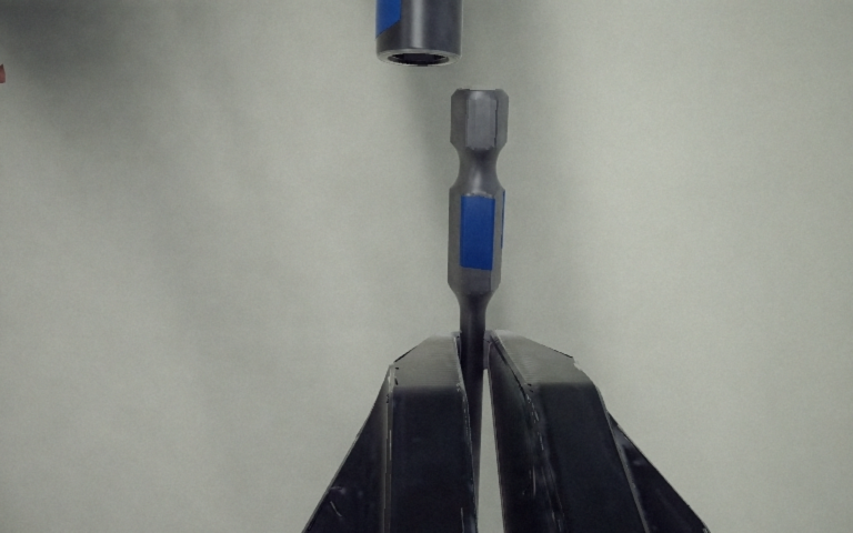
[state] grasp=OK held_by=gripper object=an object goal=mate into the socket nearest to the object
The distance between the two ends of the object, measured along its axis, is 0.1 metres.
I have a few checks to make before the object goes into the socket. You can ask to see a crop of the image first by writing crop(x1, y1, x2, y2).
crop(330, 10, 660, 340)
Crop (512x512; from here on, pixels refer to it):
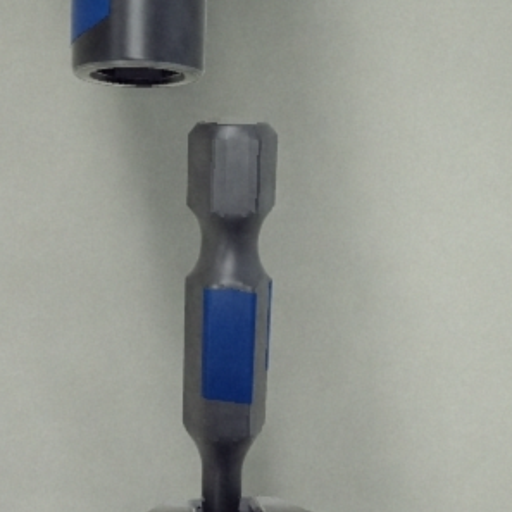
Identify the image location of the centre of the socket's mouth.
(137, 76)
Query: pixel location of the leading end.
(233, 120)
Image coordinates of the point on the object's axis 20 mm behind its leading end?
(225, 362)
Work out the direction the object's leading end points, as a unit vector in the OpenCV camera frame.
[0.01, -0.94, -0.34]
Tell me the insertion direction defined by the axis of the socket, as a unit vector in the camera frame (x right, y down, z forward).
[0.03, -1.00, -0.08]
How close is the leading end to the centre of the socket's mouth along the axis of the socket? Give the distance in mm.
2.9 mm
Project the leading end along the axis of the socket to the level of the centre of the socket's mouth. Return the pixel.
(234, 82)
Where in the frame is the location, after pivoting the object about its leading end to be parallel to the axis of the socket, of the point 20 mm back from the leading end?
(225, 374)
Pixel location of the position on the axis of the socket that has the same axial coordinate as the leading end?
(136, 114)
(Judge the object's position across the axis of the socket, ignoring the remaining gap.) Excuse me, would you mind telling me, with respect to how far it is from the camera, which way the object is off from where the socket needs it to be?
Too far from the camera
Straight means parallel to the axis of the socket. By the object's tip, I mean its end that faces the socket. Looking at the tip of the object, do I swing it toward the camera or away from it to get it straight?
Away
